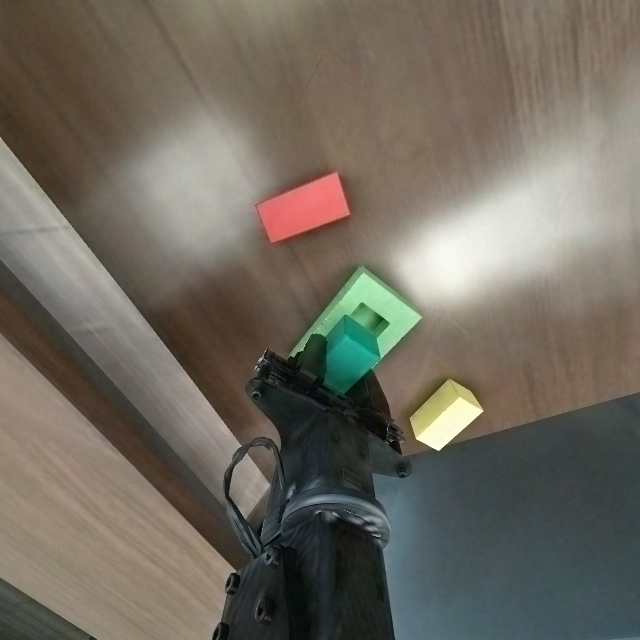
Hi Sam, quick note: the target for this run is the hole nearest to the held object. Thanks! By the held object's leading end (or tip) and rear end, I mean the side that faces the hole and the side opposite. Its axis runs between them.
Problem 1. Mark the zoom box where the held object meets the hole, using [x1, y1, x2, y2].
[220, 250, 420, 450]
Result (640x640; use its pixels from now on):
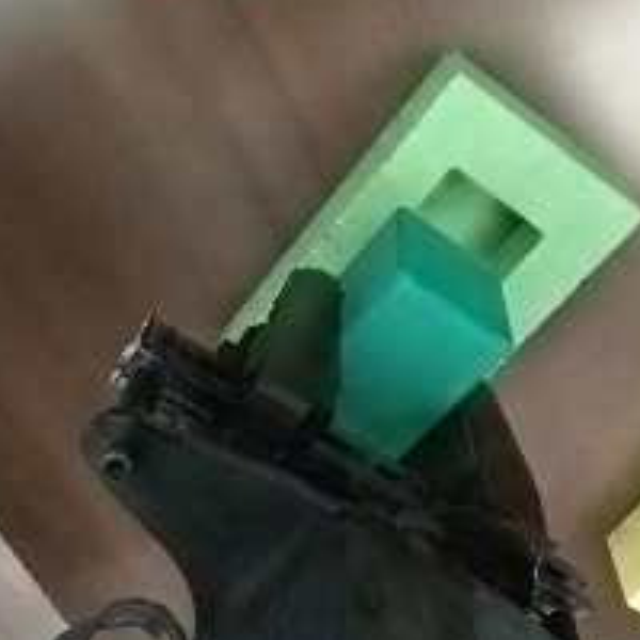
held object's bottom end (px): (369,326)
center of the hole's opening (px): (422,287)
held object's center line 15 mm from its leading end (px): (368,365)
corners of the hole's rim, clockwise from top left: (453,164), (547,234), (394,396), (305,337)
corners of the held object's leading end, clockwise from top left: (400,201), (502,272), (343,434), (248,376)
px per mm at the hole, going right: 3.9
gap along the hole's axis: 2.27 cm
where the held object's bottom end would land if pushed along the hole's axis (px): (371,282)
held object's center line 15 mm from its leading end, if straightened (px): (368,361)

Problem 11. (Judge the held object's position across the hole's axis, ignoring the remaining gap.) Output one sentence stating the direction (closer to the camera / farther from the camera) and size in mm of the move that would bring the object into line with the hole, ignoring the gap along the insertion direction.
Move it 1.7 mm farther from the camera.

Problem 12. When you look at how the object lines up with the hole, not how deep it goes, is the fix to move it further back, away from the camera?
Yes

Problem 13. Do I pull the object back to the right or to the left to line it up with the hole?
right

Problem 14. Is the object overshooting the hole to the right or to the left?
left

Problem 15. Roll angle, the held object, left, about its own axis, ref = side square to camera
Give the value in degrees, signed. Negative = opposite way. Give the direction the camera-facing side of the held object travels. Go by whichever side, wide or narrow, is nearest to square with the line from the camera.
-35

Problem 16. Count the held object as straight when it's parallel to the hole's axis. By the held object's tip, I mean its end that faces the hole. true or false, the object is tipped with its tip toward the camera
true

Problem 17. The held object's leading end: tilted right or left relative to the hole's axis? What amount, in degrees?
1 degree right
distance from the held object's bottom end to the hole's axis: 1.33 cm
